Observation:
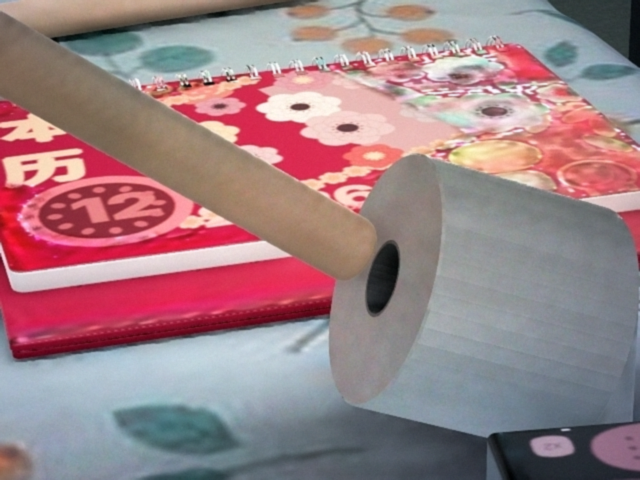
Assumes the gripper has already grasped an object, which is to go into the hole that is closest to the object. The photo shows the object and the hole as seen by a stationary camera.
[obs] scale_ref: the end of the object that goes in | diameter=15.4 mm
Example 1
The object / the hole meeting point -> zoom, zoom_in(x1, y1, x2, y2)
zoom_in(130, 70, 500, 440)
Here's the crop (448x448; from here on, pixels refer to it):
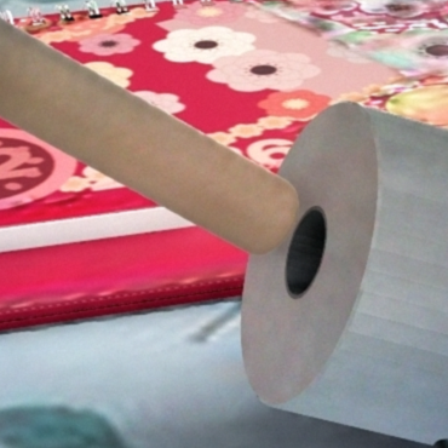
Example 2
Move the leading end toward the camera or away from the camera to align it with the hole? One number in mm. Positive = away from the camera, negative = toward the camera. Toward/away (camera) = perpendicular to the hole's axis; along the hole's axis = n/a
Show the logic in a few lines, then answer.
Leading end at (284, 226), hole at (305, 252)
Gap along the axis ≈ 7.9 mm
Pushed straight in, it lands at (322, 236)
Its miss has a component of 12.1 px toward the camera
Scale that way ≈ 1.98 px/mm
Offset = 12.1 / 1.98 = 6.1 mm
Final answer: 6.1
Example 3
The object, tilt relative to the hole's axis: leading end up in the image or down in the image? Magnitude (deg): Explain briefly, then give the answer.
Leading end at (284, 226)
50 mm back along its center line: (66, 105)
If it were straight, that would be at (34, 159)
The difference has a component of 60.6 px up in the image
At about 5.58 px/mm, that's 60.6 / 5.58 = 10.9 mm
Its rear end leans asin(10.9 / 50) = 13° that way, so its leading end points down in the image
Final answer: Down, 13°
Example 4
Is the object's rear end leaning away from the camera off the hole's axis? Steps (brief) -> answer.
If it were straight, the object would be seen about 69° from end-on
It's seen about 63° from end-on
Its rear end leans 69 - 63 = 6° toward the camera, so its leading end points away from the camera
Final answer: No
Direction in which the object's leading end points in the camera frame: [0.79, 0.44, 0.43]
